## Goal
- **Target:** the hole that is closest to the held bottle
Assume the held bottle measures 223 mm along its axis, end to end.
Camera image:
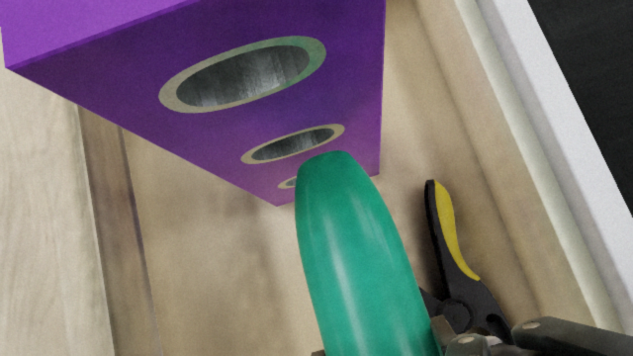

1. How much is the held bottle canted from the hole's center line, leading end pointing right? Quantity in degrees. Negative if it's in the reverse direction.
+1
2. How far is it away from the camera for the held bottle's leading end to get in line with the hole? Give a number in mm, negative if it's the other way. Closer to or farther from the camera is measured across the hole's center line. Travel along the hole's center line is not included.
-1
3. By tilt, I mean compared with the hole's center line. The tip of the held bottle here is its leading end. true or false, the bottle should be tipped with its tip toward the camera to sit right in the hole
true
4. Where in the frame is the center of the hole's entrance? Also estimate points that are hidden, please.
[292, 145]
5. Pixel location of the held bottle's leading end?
[322, 157]
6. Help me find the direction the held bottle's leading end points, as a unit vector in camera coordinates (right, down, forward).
[-0.25, -0.87, 0.42]
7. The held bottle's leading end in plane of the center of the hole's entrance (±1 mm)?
No
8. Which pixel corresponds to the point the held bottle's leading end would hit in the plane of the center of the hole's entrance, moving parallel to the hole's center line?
[316, 139]
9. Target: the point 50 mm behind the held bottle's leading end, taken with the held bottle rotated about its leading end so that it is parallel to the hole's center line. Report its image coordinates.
[351, 254]
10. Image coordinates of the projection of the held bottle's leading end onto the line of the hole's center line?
[298, 163]
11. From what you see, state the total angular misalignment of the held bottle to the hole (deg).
11 degrees
